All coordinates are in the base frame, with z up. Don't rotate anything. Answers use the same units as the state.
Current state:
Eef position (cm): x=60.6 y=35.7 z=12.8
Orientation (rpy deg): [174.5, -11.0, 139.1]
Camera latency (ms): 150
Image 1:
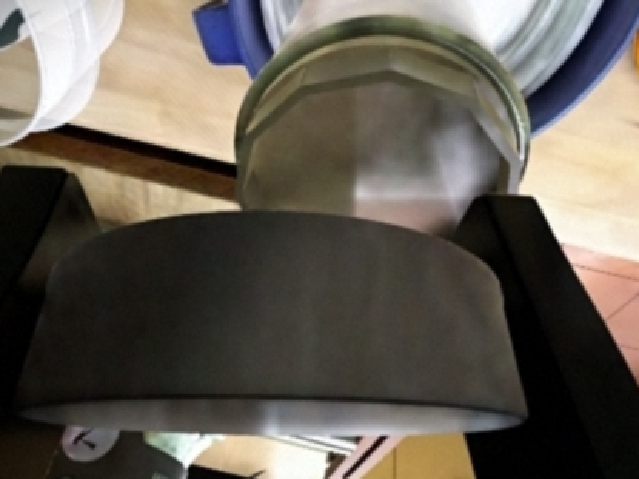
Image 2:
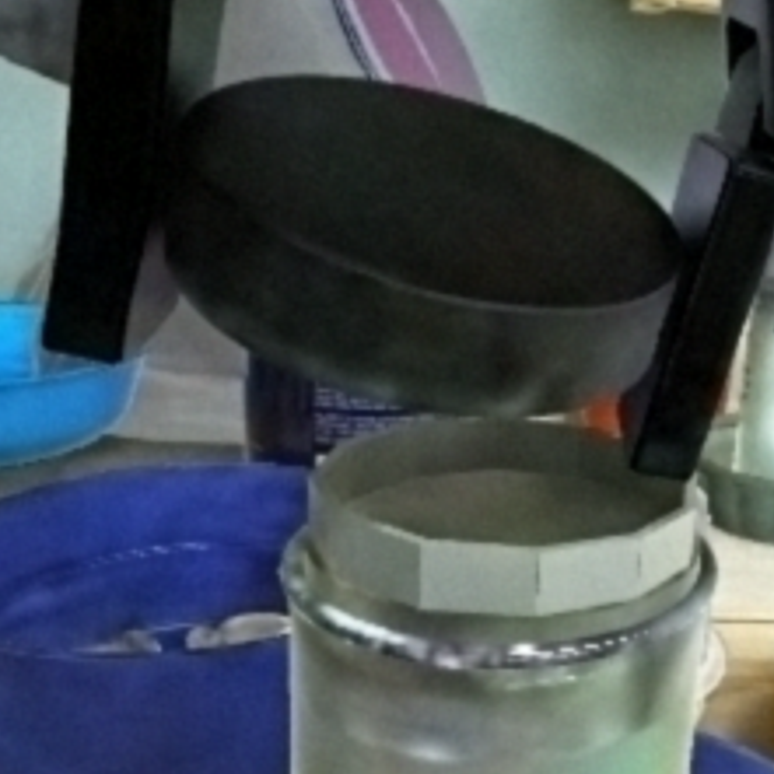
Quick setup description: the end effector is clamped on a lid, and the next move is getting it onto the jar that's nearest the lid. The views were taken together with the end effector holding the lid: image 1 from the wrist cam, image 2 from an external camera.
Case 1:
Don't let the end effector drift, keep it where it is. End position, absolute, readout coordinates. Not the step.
x=60.6 y=35.7 z=12.8
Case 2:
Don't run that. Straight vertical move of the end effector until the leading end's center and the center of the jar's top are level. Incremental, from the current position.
x=0.0 y=0.0 z=-2.2
